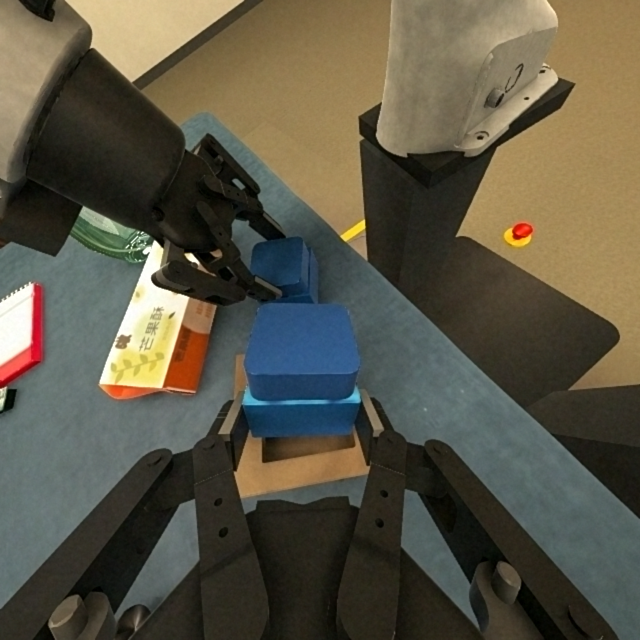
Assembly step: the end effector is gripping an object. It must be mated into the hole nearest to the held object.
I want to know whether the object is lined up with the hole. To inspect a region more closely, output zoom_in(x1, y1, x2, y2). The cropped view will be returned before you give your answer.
zoom_in(200, 320, 420, 540)
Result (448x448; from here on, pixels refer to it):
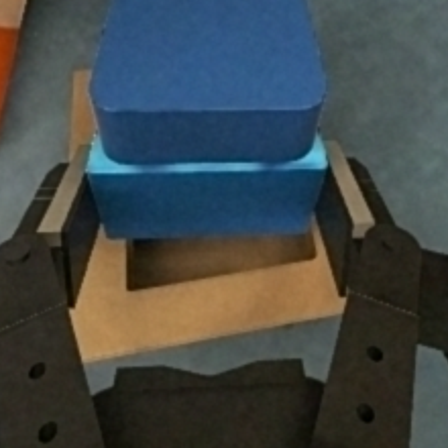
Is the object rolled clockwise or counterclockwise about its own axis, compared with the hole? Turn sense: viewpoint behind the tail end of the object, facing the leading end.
Clockwise
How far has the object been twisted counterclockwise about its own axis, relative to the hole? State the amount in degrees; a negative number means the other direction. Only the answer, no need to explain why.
-6
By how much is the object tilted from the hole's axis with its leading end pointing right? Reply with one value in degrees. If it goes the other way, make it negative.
-1
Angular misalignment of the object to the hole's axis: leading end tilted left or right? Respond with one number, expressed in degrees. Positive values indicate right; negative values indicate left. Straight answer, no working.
-1
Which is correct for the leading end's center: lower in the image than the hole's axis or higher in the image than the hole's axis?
Higher
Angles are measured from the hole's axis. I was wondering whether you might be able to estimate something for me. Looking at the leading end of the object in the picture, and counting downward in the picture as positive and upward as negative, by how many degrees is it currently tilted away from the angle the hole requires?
+16°
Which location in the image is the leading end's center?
(209, 146)
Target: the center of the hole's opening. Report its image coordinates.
(213, 175)
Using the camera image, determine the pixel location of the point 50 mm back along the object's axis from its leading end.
(209, 48)
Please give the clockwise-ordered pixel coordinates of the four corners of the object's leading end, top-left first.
(132, 80), (284, 79), (309, 233), (104, 239)
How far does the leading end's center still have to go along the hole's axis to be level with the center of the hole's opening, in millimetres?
Can't tell exactly from nearly end-on: probably 8 to 28 mm. A side view would settle it.
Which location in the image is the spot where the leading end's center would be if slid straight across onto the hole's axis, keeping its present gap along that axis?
(212, 165)
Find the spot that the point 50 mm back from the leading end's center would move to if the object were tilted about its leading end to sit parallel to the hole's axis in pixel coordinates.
(205, 90)
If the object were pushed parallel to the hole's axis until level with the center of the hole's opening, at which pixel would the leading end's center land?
(210, 157)
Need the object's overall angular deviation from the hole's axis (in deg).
17 deg
